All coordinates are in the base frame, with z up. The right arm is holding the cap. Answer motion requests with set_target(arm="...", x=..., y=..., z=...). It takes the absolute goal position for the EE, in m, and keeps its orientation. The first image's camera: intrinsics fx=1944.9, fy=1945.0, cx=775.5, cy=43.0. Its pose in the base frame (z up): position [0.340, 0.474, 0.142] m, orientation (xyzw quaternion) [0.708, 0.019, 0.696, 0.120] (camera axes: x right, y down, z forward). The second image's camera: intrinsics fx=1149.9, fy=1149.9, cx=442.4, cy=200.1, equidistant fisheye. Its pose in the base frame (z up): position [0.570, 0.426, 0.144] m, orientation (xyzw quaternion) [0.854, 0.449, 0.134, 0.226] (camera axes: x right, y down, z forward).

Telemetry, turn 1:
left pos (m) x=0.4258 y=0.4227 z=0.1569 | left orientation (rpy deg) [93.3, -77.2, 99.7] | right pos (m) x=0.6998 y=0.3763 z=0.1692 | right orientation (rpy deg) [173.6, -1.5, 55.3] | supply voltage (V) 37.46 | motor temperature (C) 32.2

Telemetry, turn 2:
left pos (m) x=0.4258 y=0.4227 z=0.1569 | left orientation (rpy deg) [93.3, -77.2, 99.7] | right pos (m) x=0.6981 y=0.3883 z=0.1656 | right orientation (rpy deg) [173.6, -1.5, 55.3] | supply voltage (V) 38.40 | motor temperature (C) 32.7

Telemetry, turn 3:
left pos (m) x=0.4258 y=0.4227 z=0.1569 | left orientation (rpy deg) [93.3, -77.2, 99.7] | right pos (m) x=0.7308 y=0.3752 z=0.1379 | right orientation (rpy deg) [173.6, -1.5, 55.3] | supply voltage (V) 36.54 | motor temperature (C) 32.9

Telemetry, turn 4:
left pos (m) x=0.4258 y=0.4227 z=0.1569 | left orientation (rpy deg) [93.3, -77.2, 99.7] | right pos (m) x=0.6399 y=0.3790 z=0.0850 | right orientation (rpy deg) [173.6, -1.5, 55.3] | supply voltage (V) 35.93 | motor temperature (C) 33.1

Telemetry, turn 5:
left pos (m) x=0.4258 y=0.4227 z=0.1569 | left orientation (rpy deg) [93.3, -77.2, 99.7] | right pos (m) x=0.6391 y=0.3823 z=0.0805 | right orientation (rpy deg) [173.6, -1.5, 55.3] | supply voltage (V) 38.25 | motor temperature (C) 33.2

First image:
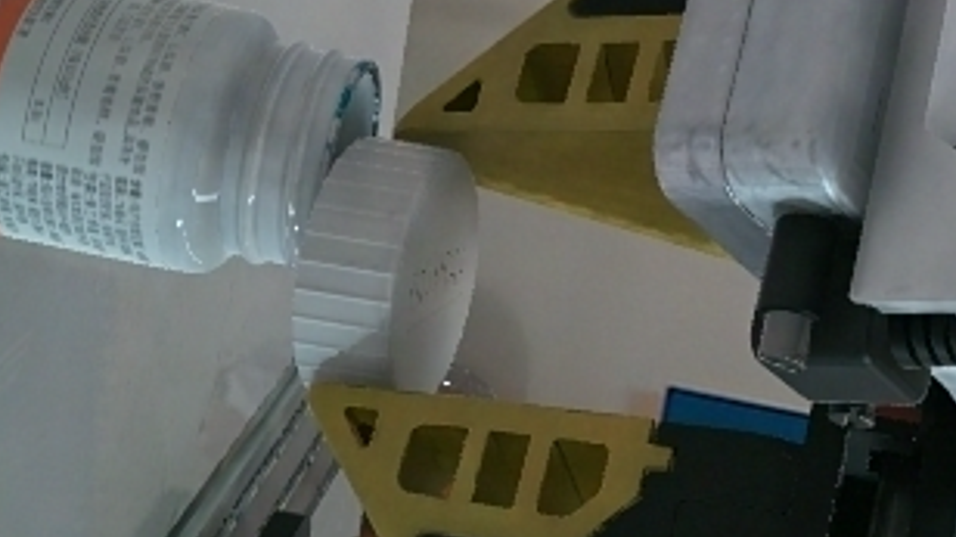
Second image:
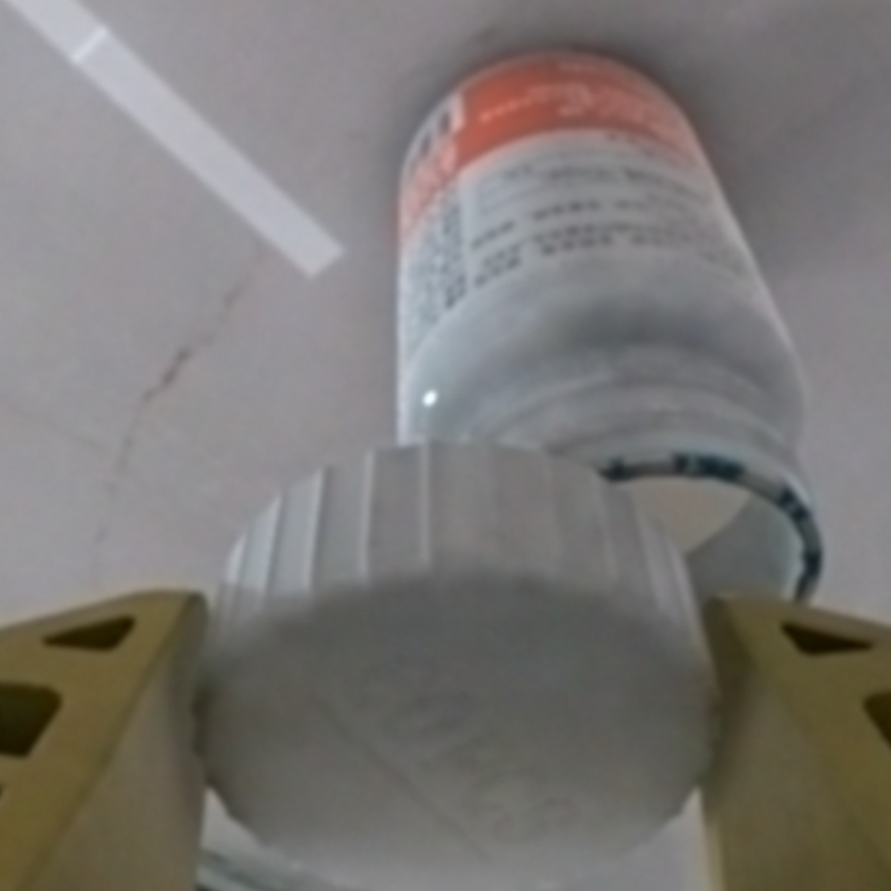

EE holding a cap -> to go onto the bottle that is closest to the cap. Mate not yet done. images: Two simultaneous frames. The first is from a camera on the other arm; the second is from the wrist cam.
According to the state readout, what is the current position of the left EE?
x=0.4258 y=0.4227 z=0.1569
